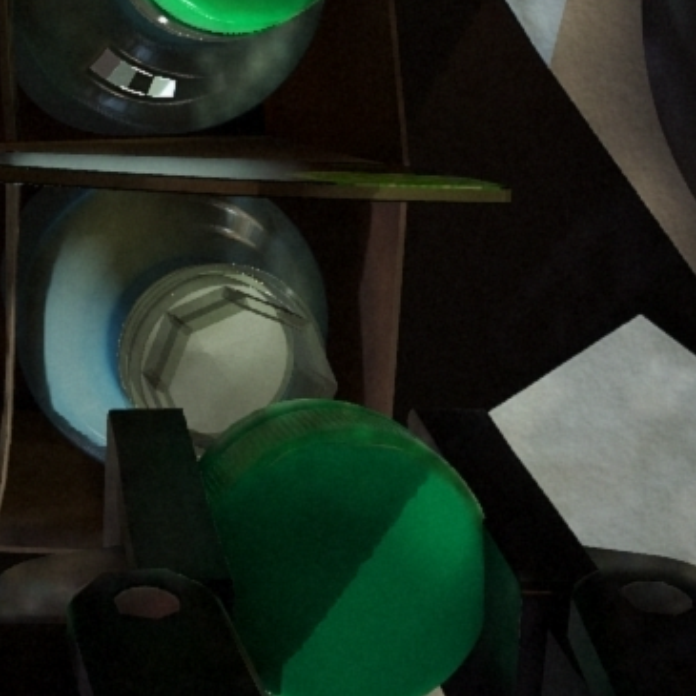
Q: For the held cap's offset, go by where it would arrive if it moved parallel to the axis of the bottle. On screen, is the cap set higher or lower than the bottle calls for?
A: lower
